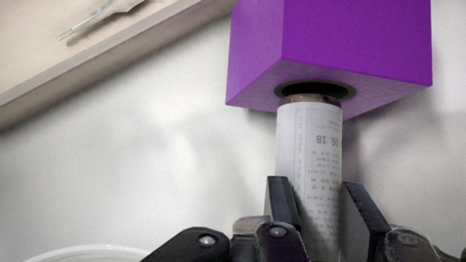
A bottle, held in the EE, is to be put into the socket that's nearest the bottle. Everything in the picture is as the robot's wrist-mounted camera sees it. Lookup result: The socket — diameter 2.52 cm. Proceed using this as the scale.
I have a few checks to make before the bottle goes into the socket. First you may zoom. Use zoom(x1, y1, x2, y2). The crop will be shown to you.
zoom(170, 32, 400, 262)
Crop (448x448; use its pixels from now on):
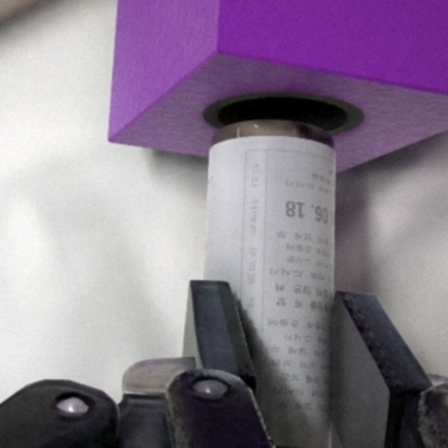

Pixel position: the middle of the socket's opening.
(282, 117)

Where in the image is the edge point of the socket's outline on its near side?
(283, 97)

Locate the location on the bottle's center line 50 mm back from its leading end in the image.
(265, 398)

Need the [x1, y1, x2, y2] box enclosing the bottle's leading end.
[211, 116, 334, 152]

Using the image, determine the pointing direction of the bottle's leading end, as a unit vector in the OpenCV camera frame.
[0.06, -0.97, 0.23]

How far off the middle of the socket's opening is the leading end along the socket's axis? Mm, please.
3.6 mm

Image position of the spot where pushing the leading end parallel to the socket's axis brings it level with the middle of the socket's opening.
(272, 117)

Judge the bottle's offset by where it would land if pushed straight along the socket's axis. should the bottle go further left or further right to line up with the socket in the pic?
further right

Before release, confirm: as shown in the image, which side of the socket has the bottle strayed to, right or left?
Left
